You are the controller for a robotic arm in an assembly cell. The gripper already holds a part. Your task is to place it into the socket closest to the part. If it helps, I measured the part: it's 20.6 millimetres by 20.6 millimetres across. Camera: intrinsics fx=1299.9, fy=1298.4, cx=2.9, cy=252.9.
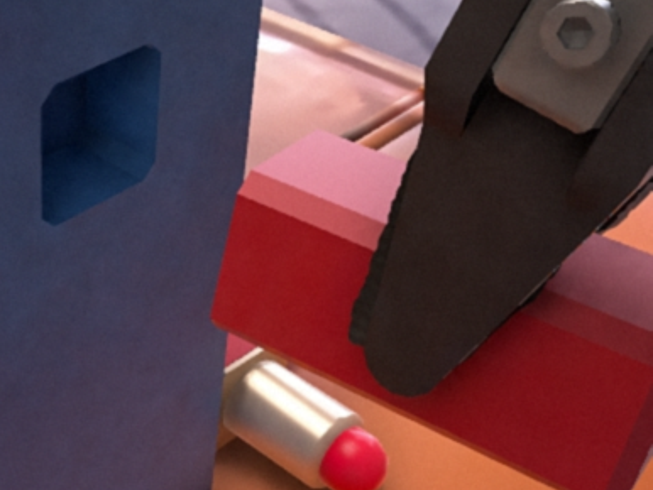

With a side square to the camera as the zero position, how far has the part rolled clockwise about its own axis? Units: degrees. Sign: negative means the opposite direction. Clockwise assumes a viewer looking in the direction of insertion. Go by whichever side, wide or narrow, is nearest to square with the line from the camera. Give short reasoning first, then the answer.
Across its leading end, its midline runs from (249, 300) to (285, 148)
Square to the camera, that would run from (231, 307) to (303, 146)
So it's rolled about 29° counterclockwise
So: -29
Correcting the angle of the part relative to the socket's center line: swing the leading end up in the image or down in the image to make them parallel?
up
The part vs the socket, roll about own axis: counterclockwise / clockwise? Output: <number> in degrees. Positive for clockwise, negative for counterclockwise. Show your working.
Across its leading end, its midline runs from (249, 300) to (285, 148)
Matched to the socket, that would run from (256, 295) to (279, 153)
So it's rolled about 9° clockwise
So: 9
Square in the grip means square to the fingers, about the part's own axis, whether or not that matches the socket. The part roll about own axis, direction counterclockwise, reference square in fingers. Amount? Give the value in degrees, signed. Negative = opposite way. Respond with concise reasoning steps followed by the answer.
Across its leading end, its midline runs from (249, 300) to (285, 148)
Square in the fingers, that would run from (244, 304) to (290, 145)
So it's rolled about 7° counterclockwise
So: 7
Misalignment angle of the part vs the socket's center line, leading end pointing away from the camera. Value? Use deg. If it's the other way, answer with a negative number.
-10
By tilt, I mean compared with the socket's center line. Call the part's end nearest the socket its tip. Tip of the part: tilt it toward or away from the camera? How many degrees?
Away, 10°
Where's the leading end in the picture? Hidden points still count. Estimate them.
(267, 227)
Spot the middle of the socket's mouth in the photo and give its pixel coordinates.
(101, 135)
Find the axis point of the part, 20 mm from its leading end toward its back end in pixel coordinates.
(427, 295)
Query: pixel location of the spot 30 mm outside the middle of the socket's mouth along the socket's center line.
(281, 232)
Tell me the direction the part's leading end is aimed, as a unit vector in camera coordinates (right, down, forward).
[-0.78, -0.39, 0.50]
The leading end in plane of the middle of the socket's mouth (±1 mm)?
no
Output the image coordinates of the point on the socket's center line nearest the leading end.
(269, 226)
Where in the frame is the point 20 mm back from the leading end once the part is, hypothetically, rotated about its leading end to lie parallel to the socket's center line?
(411, 305)
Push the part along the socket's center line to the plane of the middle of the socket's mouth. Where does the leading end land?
(99, 136)
